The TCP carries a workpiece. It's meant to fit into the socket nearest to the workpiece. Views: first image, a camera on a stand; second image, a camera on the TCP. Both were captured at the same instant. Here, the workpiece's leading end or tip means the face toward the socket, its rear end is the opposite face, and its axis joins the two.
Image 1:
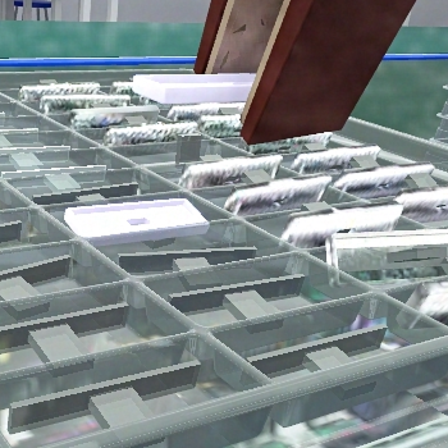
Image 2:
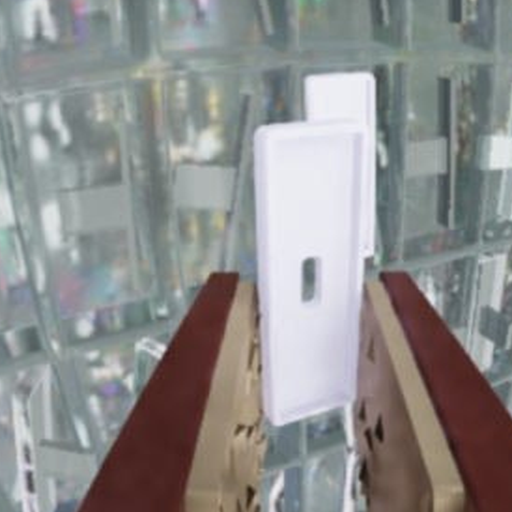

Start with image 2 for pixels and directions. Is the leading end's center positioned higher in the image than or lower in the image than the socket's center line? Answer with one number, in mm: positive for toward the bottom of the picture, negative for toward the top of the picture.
0.3
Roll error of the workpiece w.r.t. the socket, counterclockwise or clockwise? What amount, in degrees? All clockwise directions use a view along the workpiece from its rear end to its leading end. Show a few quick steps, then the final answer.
Across its leading end, its midline runs from [256, 287] to [349, 267]
Matched to the socket, that would run from [256, 288] to [349, 266]
So it's rolled about 1° clockwise
Answer: 1° clockwise
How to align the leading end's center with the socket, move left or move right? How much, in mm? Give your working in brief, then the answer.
Leading end at [305, 277], socket at [236, 193]
Gap along the axis ≈ 33.6 mm
Pushed straight in, it lands at [211, 199]
Its miss has a component of 25.5 px left
Scale that way ≈ 5.76 px/mm
Offset = 25.5 / 5.76 = 4.4 mm
Answer: 4.4 mm right
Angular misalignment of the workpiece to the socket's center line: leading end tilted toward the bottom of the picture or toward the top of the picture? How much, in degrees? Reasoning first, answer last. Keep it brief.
Leading end at [305, 277]
10 mm back along its center line: [350, 315]
If it were straight, that would be at [350, 315]
The difference has a component of 0.2 px toward the bottom of the picture
At about 8.66 px/mm, that's 0.2 / 8.66 = 0.0 mm
Its rear end leans asin(0.0 / 10) = 0° that way
Answer: 0°
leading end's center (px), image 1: [223, 95]
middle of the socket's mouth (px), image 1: [191, 245]
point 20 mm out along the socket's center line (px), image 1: [201, 156]
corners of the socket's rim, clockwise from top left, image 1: [86, 239], [236, 219], [294, 250], [136, 276]
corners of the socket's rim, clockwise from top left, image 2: [163, 77], [290, 65], [295, 289], [188, 316]
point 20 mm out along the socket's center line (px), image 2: [288, 230]
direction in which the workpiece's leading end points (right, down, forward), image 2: [-0.45, -0.44, 0.78]
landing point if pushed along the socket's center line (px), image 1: [204, 252]
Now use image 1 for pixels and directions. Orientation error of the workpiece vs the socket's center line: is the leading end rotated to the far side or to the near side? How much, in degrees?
0°
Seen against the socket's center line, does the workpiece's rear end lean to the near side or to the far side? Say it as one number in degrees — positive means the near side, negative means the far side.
0
